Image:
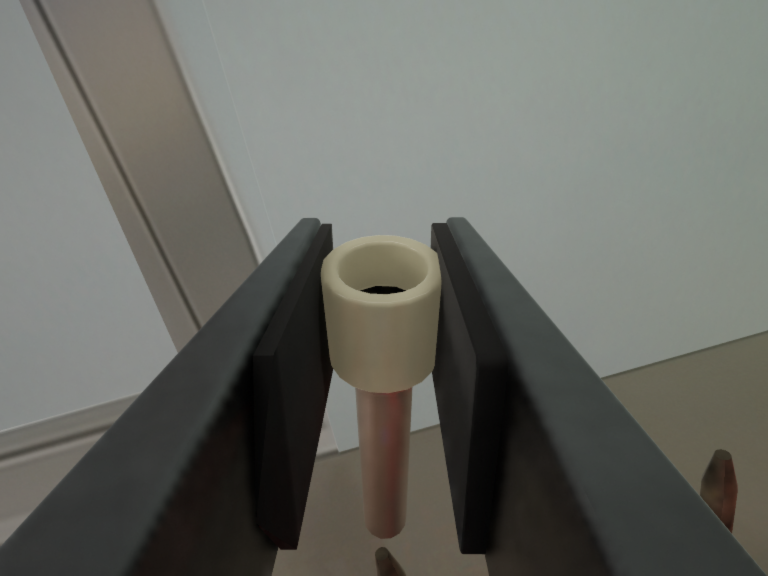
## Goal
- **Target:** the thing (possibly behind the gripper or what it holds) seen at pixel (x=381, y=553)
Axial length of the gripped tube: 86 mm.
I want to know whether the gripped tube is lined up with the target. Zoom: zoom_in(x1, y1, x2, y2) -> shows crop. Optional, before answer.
zoom_in(300, 396, 480, 576)
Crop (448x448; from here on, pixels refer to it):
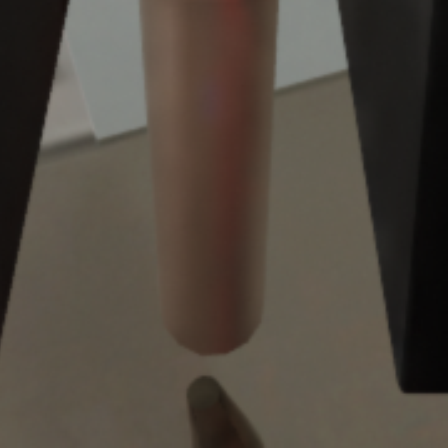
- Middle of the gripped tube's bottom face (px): (211, 300)
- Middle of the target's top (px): (203, 392)
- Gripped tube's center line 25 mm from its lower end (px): (210, 178)
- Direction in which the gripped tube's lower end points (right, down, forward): [0.01, 0.80, 0.60]
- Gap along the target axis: 7.8 mm
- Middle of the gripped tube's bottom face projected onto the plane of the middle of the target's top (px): (227, 344)
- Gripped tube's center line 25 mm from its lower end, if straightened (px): (156, 144)
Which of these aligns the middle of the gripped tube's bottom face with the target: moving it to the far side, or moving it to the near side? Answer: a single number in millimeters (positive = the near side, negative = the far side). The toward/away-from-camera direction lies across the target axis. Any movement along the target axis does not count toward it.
4.2
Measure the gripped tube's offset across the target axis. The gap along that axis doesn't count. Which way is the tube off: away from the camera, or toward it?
away
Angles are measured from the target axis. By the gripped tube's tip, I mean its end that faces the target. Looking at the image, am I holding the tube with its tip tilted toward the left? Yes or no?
Yes
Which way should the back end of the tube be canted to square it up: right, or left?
It should be canted left.
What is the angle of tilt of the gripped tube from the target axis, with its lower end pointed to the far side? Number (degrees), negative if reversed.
15
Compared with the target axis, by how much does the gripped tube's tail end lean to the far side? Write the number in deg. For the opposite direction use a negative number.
-15
